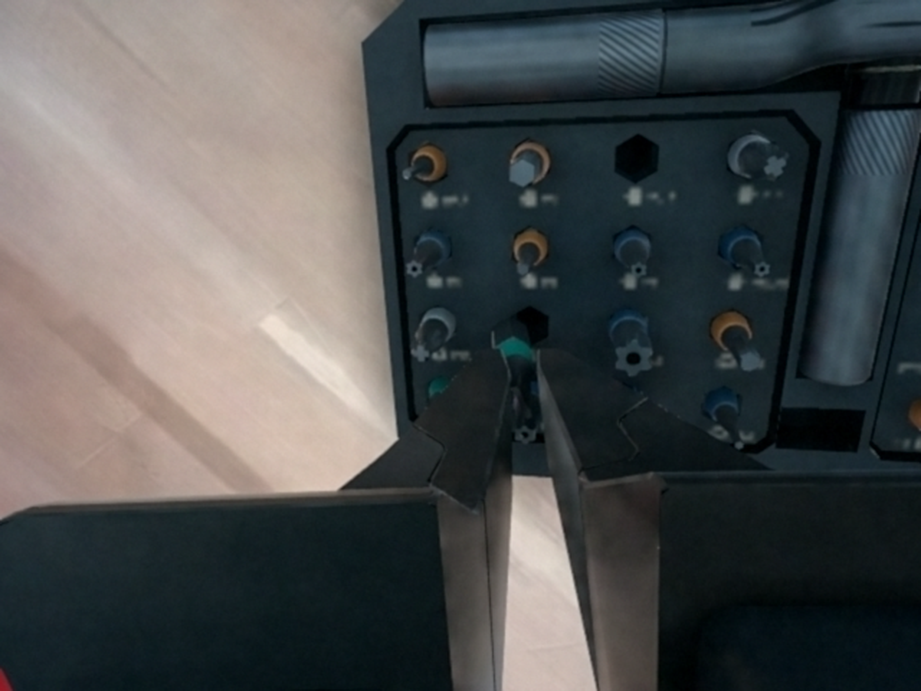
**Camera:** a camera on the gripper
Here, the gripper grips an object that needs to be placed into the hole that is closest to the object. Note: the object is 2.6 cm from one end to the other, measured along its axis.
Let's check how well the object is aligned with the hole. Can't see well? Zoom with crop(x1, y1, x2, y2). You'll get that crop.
crop(430, 280, 580, 430)
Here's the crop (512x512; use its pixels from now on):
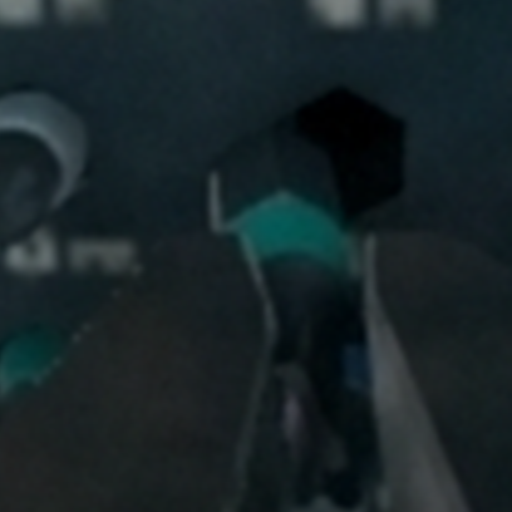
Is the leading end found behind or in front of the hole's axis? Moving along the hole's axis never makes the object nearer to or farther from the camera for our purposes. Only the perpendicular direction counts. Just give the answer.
Behind
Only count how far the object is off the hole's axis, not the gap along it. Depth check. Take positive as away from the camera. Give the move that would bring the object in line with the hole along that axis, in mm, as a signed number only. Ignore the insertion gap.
-2.0
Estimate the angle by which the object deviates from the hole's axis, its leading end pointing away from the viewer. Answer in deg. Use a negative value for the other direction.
-1
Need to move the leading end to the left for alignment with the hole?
No
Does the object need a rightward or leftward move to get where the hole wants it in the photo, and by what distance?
Rightward, 3.5 mm
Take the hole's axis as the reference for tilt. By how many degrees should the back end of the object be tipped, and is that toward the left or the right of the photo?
11°, toward the left.
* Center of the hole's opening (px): [340, 155]
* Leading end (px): [269, 179]
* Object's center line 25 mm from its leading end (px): [313, 410]
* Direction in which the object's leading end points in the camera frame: [-0.01, -0.43, 0.90]
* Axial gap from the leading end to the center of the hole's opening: 1.3 mm
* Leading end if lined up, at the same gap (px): [338, 163]
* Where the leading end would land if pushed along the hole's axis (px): [271, 171]
